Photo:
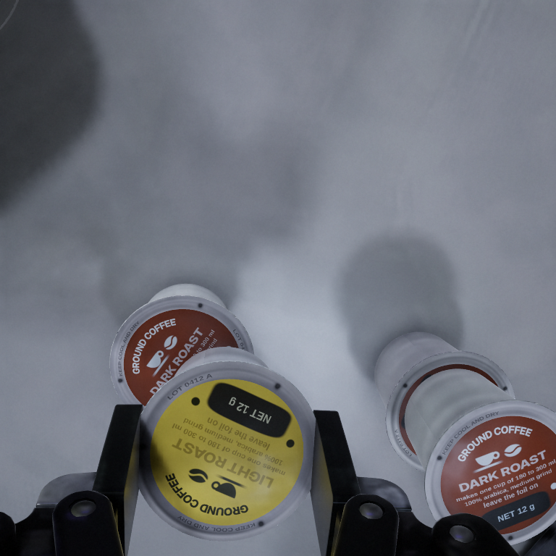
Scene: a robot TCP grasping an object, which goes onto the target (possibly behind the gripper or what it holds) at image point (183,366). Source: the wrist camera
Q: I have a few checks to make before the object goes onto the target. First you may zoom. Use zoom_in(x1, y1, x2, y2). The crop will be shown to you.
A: zoom_in(40, 210, 380, 550)
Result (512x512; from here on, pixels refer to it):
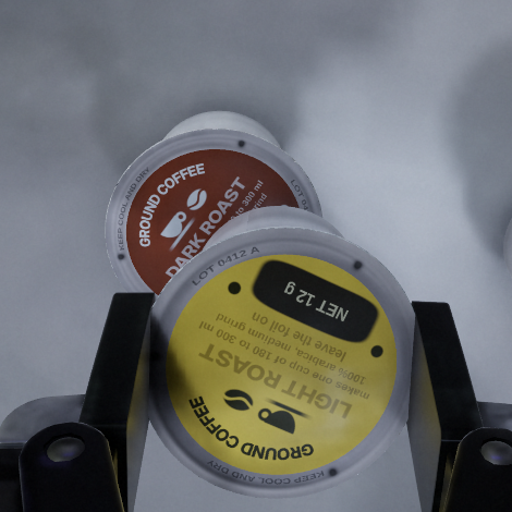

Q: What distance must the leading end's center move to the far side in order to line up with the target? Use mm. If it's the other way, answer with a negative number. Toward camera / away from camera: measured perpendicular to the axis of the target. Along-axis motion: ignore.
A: -6.8

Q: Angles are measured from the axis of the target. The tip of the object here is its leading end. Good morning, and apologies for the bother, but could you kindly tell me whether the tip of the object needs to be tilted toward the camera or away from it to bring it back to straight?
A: Toward

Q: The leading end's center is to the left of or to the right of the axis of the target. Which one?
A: right

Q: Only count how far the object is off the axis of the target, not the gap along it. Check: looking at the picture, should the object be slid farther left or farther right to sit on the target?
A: Farther left
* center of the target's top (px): (215, 236)
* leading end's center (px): (277, 286)
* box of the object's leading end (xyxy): [192, 204, 359, 365]
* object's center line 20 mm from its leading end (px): (279, 317)
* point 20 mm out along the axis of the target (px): (213, 270)
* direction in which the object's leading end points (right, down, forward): [-0.10, -0.13, 0.99]
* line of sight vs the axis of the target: 21.2°
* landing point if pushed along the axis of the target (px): (275, 262)
